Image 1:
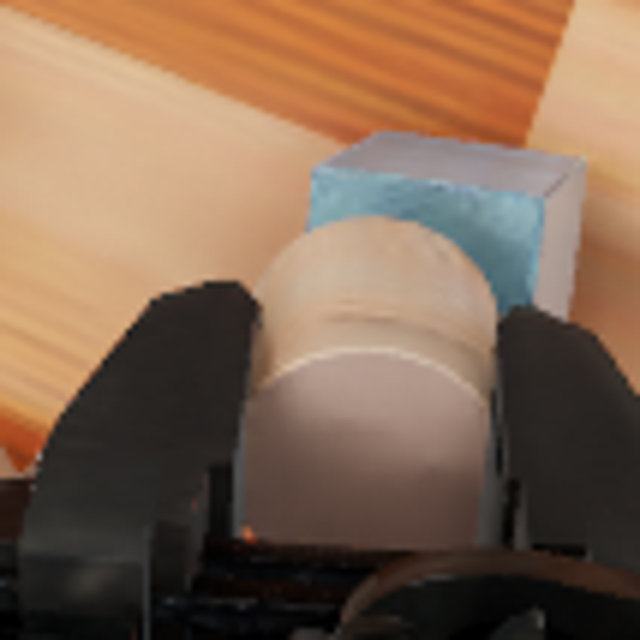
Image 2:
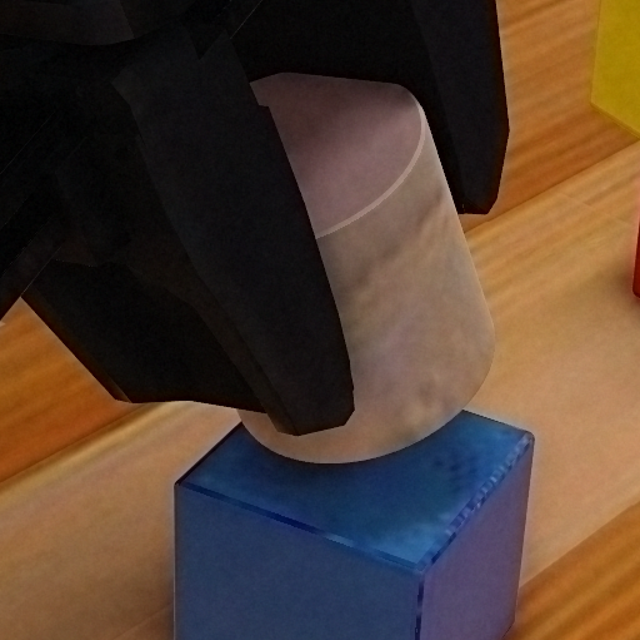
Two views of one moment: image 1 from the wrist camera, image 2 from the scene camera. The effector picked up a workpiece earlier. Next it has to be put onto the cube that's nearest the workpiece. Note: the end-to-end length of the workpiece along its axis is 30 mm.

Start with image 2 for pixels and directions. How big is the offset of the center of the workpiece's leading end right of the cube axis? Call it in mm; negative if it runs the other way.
0.3
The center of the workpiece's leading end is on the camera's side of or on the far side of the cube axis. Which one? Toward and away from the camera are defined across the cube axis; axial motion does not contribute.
Far side
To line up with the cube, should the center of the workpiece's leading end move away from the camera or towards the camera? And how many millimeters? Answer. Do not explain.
2.0 mm towards
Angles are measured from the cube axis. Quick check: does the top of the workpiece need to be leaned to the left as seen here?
No.
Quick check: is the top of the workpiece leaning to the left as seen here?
Yes.
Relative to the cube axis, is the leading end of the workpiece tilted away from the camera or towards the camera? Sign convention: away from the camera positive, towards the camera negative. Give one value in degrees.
9.9
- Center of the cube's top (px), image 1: (413, 302)
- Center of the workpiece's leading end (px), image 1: (372, 328)
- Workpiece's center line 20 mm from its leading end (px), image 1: (368, 419)
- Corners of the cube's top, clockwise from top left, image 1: (309, 161), (546, 198), (517, 442), (289, 398)
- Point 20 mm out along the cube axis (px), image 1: (364, 349)
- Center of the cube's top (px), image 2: (360, 455)
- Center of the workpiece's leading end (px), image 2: (366, 368)
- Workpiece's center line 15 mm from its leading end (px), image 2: (327, 266)
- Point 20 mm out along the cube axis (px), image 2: (366, 302)
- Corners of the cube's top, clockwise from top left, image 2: (167, 482), (306, 354), (541, 430), (422, 571)
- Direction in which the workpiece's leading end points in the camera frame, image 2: [0.18, 0.72, 0.67]
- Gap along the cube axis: 10.3 mm
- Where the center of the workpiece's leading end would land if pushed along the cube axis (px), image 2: (363, 445)
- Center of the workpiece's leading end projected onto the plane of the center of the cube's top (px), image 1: (397, 305)
